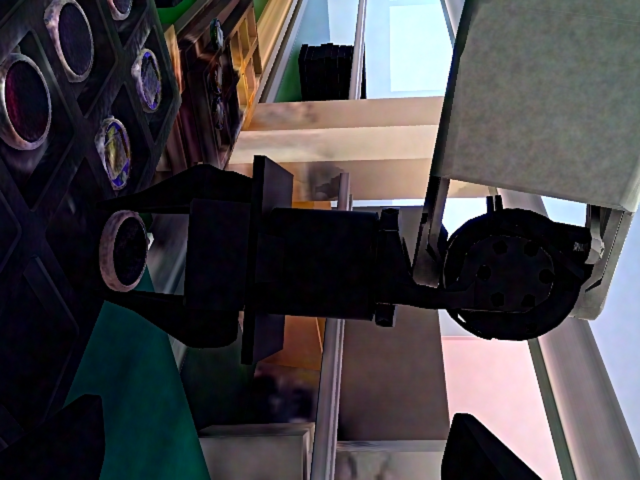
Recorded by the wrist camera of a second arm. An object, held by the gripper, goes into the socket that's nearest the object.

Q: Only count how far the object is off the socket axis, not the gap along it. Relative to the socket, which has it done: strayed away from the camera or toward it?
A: away
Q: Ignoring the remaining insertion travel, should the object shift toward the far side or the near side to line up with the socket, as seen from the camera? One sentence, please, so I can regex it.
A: It should shift toward the near side.
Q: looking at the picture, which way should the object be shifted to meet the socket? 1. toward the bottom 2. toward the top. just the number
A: 2
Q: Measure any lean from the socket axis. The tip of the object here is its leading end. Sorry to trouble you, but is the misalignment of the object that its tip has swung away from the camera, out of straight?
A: Yes
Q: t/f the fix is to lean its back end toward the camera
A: false
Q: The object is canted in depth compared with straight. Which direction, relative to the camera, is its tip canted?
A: Away from the camera
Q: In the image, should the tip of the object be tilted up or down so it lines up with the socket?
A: down
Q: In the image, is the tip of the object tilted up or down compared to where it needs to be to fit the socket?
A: up
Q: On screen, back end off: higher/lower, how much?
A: Lower, 4°
